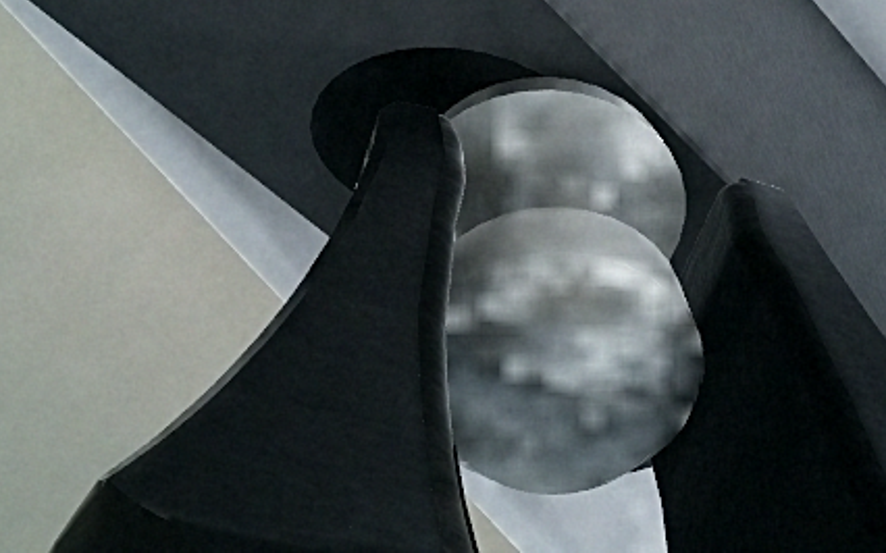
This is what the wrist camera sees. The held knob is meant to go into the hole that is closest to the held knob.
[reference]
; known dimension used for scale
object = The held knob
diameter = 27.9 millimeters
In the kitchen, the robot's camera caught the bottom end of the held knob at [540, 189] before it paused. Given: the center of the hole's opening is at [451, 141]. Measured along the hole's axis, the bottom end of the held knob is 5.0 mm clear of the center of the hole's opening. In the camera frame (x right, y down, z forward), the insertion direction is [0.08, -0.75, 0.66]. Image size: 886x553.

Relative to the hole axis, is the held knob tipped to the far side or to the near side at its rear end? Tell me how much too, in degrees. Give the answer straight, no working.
Near side, 19°
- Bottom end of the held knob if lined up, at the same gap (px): [446, 180]
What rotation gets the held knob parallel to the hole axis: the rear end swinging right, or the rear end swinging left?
Left
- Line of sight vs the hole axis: 52°
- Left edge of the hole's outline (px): [309, 125]
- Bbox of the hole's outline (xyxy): [311, 47, 593, 225]
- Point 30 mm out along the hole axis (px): [417, 401]
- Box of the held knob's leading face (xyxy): [405, 74, 674, 295]
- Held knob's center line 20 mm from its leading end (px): [549, 316]
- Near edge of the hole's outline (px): [458, 48]
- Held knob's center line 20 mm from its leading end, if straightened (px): [524, 362]
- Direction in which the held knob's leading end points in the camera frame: [-0.03, -0.51, 0.86]
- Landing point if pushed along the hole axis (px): [543, 149]
